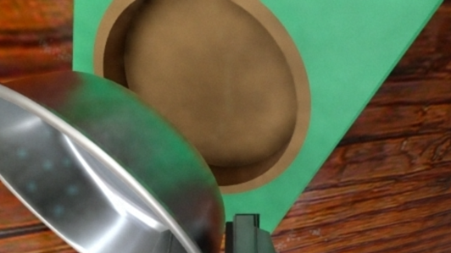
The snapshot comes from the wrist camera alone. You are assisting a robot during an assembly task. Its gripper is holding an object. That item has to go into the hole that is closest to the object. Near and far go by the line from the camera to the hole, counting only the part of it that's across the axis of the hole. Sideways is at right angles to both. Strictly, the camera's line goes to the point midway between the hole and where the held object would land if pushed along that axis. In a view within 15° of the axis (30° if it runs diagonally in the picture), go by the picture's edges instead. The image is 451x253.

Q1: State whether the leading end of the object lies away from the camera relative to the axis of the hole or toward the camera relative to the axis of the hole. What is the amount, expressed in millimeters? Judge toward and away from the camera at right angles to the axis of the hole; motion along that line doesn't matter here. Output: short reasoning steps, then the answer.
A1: Leading end at [139, 161], hole at [192, 103]
Gap along the axis ≈ 30.3 mm
Pushed straight in, it lands at [186, 111]
Its miss has a component of 10.5 px away from the camera
Scale that way ≈ 2.43 px/mm
Offset = 10.5 / 2.43 = 4.3 mm
Final answer: Away, 4.3 mm
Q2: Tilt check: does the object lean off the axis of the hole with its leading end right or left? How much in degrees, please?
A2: Right, 1 deg
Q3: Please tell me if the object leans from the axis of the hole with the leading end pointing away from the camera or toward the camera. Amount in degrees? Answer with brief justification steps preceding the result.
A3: If it were straight, the object would be seen about 49° from end-on
It's seen about 64° from end-on
Its back end leans 64 - 49 = 15° away from the camera, so its leading end points toward the camera
Final answer: Toward, 15 deg
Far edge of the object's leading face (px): [115, 187]
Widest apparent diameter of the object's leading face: 210 px
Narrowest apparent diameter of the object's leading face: 93 px
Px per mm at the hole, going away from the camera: 2.5
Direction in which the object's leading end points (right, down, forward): [0.52, -0.68, 0.51]
